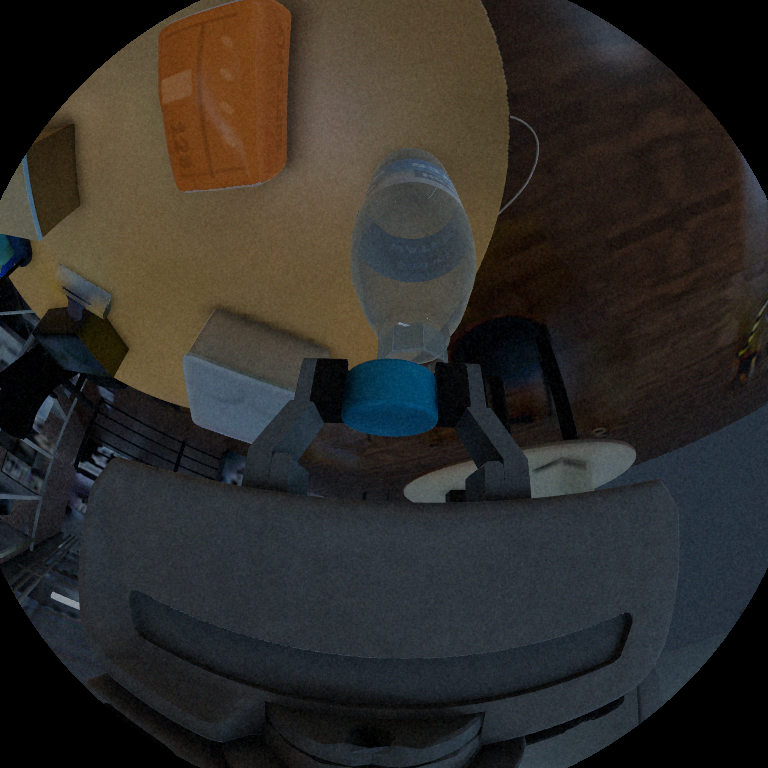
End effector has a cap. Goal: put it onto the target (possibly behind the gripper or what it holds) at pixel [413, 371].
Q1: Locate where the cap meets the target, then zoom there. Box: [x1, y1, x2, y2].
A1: [250, 270, 480, 500]
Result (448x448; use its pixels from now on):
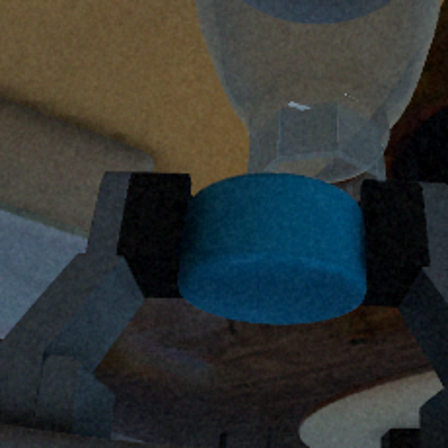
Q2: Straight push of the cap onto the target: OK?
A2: No. Tilt the cap's rear end 7° closer to the camera, pivoting on its leading end. Shift the cap 7.5 mm right and 1.7 mm closer to the camera. Then push it straight on.
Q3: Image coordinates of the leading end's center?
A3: (274, 217)
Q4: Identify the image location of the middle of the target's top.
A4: (318, 198)
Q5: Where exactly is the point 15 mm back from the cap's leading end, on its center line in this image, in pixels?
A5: (271, 298)
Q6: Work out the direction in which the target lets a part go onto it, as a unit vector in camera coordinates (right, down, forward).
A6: [0.06, -0.83, 0.56]
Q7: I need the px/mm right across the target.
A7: 5.7
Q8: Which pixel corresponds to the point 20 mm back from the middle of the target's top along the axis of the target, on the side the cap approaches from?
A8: (317, 301)
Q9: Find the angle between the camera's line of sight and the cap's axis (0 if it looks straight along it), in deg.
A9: 62°
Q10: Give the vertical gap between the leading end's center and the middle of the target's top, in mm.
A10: 3.2 mm
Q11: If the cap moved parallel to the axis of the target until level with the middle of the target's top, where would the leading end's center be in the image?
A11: (275, 202)
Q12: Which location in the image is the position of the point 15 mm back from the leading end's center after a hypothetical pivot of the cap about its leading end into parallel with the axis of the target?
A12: (270, 294)
